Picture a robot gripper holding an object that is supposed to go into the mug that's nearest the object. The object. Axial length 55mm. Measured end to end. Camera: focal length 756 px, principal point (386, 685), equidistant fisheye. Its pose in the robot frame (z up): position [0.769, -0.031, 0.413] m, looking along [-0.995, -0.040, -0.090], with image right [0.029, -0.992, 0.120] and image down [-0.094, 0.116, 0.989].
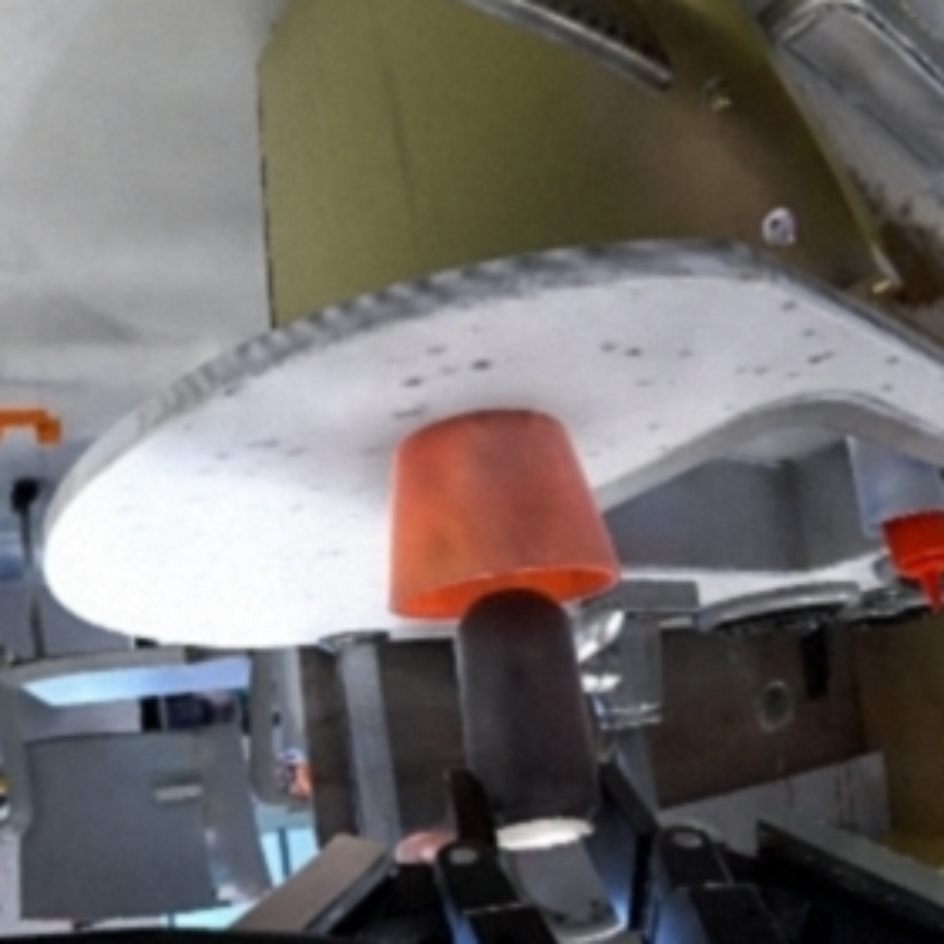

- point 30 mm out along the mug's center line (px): (522, 720)
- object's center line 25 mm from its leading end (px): (524, 709)

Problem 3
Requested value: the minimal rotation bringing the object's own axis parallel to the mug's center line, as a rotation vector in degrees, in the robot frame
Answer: [4, -22, 0]
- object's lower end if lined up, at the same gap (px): (508, 615)
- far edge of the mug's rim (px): (508, 614)

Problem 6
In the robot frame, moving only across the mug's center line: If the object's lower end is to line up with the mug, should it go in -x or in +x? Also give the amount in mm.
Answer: Unclear from this view: somewhere between 6.0 mm -x and 7.0 mm +x. A closer look or another angle would help.

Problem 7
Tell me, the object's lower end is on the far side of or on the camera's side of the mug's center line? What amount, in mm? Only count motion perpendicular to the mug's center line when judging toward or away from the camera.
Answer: Hard to tell from this view: somewhere between 14.0 mm to the camera's side and 5.0 mm to the far side. A closer look or another angle would help.
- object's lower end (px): (510, 615)
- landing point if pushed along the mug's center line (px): (508, 596)

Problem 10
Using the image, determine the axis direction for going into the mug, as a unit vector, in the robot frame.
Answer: [0.00, 0.00, -1.00]

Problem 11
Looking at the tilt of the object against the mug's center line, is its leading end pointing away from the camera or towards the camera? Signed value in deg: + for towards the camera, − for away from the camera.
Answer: -22

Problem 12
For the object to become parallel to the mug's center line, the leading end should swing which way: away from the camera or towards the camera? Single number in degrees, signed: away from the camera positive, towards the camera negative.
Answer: -22
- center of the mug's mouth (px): (505, 597)
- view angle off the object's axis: 59°

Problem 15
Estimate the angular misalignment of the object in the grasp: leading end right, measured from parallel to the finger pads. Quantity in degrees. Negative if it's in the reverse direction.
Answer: -1
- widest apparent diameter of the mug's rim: 216 px
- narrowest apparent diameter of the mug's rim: 41 px
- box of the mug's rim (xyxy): [398, 568, 612, 619]
